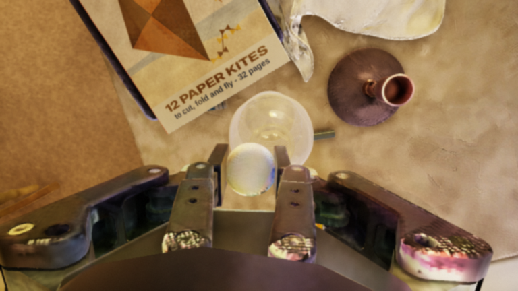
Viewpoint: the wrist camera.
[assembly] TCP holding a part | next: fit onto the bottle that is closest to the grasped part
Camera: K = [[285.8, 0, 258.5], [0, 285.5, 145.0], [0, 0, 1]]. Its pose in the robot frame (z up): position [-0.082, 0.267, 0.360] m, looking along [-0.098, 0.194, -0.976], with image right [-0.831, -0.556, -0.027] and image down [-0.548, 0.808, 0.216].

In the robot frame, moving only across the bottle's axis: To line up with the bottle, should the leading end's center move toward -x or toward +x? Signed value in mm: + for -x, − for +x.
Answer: 6.2
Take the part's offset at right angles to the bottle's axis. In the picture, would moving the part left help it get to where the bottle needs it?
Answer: No
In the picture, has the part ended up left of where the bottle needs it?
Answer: Yes
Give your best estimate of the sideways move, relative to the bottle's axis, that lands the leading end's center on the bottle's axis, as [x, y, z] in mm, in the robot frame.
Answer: [-6.2, -13.1, 0.0]
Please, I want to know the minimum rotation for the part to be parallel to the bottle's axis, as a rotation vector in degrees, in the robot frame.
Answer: [0, 2, 0]
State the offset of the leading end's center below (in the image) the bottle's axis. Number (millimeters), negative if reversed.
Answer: 7.4
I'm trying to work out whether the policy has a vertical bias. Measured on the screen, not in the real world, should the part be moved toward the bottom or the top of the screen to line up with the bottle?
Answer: Top
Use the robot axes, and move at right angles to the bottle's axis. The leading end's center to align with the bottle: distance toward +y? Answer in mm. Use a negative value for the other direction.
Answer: -13.1
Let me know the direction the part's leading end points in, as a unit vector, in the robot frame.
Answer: [0.03, 0.01, -1.00]
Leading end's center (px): (250, 167)
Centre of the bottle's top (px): (272, 150)
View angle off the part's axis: 17°
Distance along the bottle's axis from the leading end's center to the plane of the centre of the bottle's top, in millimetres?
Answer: Unclear when looking along the axis: roughly 4 to 22 mm. A side view would help.
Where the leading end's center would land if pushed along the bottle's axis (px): (251, 161)
